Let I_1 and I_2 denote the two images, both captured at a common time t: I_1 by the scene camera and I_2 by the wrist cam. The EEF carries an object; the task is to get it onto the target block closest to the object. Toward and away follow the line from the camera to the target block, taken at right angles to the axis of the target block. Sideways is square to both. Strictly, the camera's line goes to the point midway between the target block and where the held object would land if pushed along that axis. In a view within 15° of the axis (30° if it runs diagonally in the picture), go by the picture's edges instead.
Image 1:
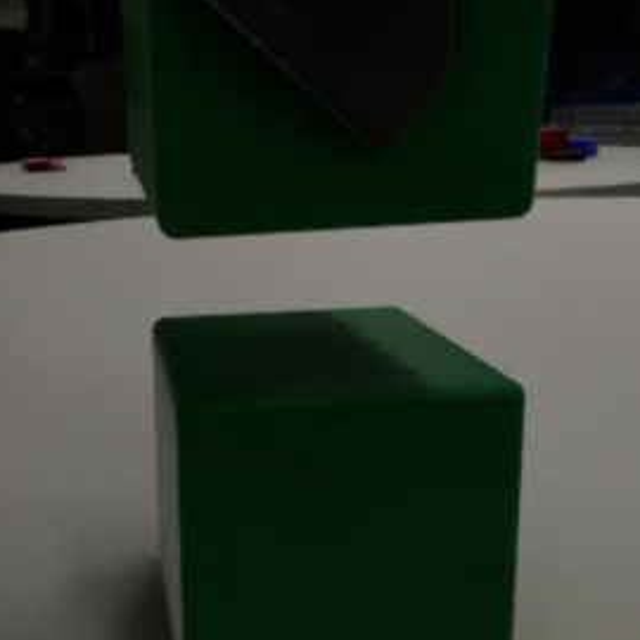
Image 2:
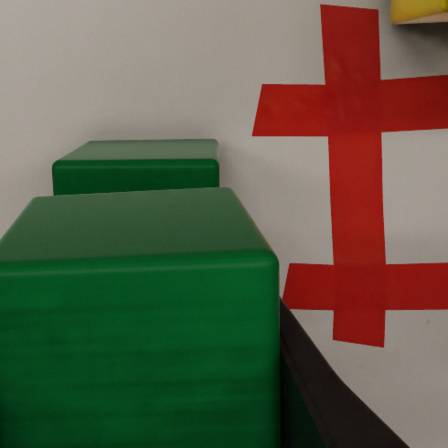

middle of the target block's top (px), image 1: (309, 342)
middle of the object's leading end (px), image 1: (300, 190)
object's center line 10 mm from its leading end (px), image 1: (301, 126)
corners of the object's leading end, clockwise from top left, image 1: (130, 168), (394, 153), (536, 221), (160, 245)
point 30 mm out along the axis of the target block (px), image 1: (308, 162)
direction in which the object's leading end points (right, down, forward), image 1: [0.04, 0.95, 0.31]
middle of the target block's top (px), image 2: (134, 243)
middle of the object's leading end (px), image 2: (136, 285)
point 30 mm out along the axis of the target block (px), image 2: (115, 280)
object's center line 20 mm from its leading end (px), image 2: (135, 320)
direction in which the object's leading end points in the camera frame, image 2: [0.04, -0.21, 0.98]
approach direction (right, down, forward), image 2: [0.17, -0.21, 0.96]
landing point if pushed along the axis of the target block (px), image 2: (149, 252)
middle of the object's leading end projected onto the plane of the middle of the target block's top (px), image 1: (301, 351)
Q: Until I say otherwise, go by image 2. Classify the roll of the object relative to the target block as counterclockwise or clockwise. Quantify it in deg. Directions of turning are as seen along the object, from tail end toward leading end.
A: 1° counterclockwise
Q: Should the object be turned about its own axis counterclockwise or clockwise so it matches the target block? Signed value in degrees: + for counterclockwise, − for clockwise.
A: -1
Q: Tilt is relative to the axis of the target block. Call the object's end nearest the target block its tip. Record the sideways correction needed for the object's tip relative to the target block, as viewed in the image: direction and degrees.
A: Right, 7°
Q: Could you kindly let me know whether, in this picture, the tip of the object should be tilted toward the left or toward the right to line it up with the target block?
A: The tip should be tilted toward the right.
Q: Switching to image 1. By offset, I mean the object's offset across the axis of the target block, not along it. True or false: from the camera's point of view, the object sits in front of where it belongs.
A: True
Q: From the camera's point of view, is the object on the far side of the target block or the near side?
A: The near side
